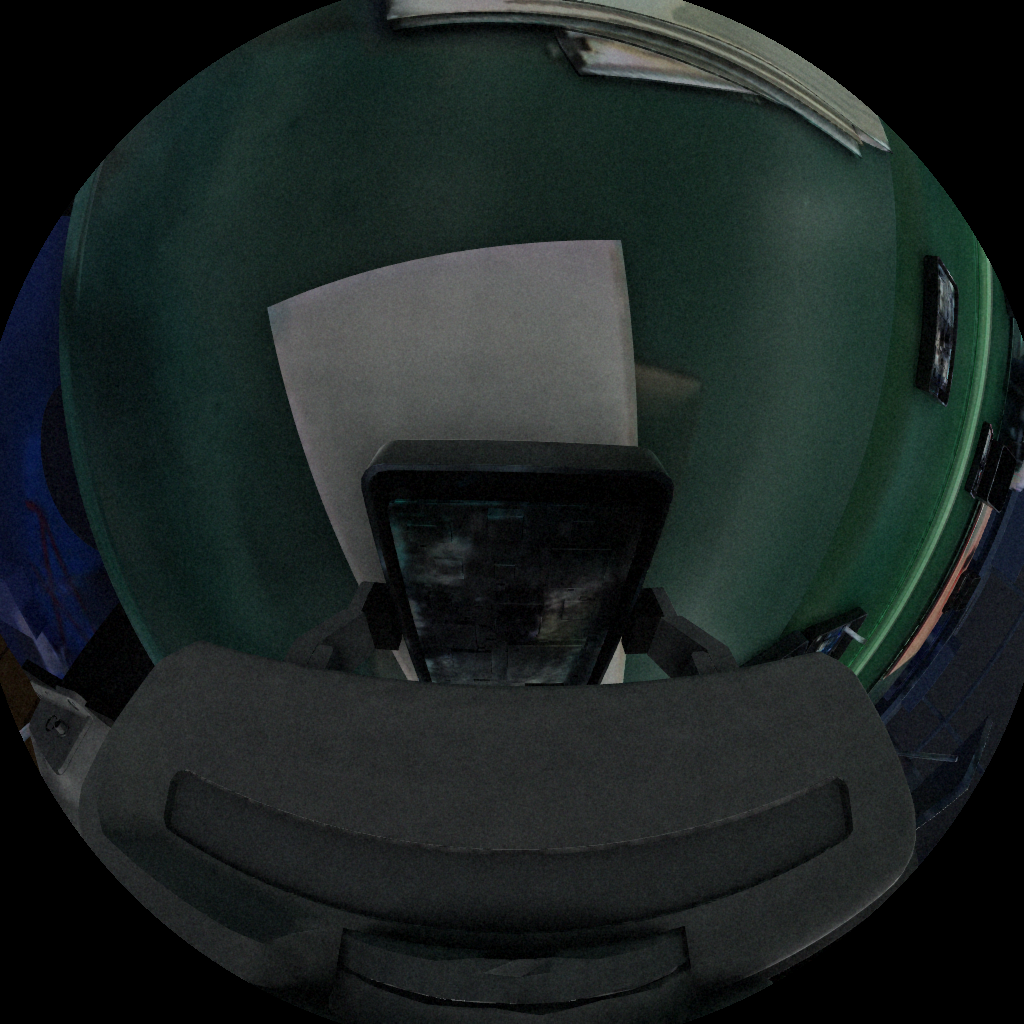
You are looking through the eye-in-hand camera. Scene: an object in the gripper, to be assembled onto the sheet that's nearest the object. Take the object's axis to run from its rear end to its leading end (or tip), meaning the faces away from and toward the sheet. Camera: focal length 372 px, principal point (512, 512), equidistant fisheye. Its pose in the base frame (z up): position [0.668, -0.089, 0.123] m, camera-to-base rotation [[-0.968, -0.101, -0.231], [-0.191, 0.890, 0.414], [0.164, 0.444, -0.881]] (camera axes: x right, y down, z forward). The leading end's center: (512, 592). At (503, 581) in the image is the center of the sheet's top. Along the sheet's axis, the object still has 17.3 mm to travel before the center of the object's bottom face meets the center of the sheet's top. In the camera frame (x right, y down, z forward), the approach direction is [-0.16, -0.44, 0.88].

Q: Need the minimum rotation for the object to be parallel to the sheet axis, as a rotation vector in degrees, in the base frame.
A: [11, -8, 0]
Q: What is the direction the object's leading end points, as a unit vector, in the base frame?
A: [-0.13, -0.20, -0.97]
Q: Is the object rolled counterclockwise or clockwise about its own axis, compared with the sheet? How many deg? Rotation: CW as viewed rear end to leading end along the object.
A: Clockwise, 9 deg
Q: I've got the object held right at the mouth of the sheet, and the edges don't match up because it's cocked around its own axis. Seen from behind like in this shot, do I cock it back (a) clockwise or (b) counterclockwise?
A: b
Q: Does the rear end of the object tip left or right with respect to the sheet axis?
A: Left
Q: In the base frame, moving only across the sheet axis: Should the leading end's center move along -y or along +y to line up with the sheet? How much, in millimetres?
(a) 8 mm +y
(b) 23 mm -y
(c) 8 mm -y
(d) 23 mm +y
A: a
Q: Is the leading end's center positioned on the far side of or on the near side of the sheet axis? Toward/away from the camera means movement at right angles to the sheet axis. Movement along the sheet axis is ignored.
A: Near side
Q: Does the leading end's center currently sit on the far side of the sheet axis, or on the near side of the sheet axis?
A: Near side
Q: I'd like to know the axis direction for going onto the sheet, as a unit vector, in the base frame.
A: [0.00, 0.00, -1.00]
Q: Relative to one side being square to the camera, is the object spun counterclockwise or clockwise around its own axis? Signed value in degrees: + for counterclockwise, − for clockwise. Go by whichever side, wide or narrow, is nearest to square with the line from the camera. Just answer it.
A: -1
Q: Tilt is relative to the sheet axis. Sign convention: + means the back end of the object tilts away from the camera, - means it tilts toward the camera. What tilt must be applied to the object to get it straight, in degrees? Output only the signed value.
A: -8
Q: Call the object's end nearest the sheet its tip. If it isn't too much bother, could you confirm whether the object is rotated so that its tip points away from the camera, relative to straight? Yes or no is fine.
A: No
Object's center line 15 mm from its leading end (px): (512, 626)
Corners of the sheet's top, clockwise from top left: (265, 303), (621, 239), (623, 702), (443, 743)
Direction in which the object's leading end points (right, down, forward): [0.01, -0.60, 0.80]
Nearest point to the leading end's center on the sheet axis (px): (509, 609)
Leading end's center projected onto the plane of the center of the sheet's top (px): (505, 565)
